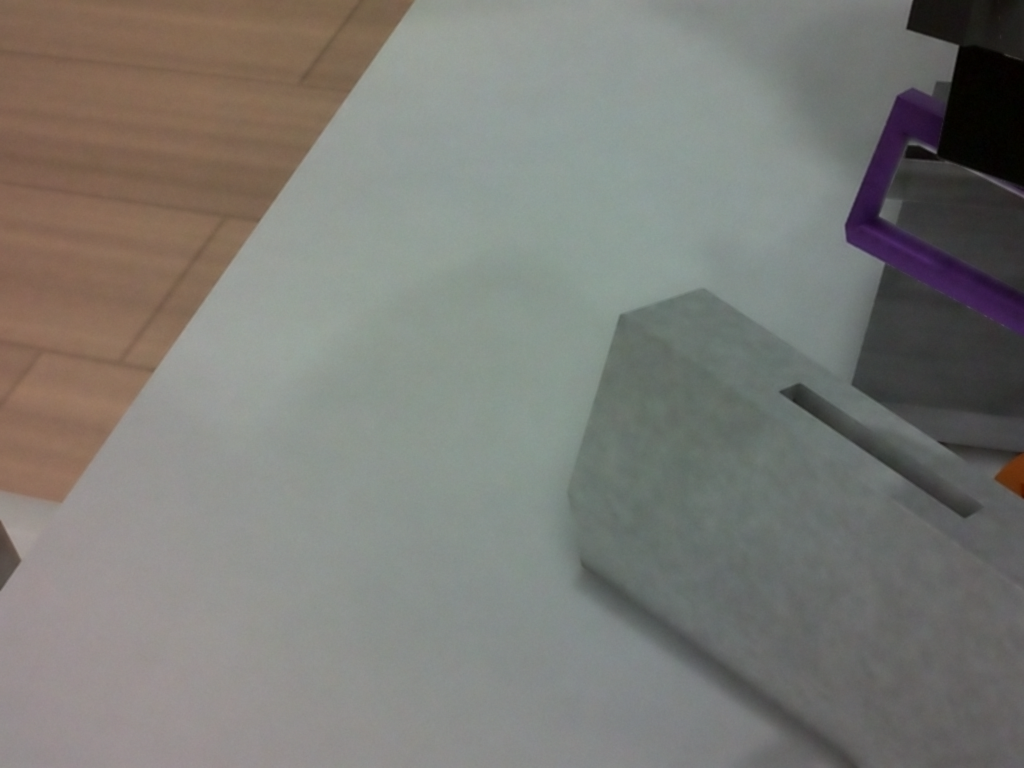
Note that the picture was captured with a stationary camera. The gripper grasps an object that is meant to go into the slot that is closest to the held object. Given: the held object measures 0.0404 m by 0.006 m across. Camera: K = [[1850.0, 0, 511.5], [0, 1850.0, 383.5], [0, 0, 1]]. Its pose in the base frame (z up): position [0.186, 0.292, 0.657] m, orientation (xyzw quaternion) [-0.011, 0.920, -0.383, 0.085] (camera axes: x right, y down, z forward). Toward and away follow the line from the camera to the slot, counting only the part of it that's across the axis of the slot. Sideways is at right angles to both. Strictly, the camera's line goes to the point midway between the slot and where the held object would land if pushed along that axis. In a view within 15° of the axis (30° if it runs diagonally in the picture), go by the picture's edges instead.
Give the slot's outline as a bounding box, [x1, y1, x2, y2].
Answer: [777, 382, 985, 518]
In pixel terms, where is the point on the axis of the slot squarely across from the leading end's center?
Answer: (948, 275)
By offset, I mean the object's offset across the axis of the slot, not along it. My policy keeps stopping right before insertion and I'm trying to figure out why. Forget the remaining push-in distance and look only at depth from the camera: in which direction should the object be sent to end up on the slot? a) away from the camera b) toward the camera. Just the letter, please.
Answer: a
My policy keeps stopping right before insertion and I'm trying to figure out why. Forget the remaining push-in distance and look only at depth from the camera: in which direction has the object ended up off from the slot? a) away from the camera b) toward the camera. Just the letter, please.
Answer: b
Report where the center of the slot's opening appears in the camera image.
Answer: (878, 448)
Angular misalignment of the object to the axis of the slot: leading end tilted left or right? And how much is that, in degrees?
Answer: 2° left
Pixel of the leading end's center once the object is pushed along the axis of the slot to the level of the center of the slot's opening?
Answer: (882, 468)
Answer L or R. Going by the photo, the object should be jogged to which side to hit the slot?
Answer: L
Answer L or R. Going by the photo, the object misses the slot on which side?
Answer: R
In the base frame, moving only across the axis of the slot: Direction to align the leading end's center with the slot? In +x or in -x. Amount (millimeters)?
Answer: 0.2 mm +x
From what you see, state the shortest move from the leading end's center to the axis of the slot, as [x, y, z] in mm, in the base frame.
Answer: [0.2, -6.2, -1.5]
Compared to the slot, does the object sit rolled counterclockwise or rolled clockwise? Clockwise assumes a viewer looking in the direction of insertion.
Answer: counterclockwise
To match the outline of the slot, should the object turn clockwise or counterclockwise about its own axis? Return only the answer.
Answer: clockwise
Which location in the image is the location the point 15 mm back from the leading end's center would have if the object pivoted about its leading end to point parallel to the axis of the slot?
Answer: (986, 212)
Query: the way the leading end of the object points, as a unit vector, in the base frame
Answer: [0.37, 0.22, -0.90]
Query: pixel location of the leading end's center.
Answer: (953, 293)
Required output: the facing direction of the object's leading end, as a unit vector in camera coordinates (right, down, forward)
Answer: [-0.25, 0.81, 0.53]
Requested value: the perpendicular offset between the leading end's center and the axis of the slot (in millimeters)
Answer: 6.4
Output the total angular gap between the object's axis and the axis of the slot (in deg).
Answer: 2
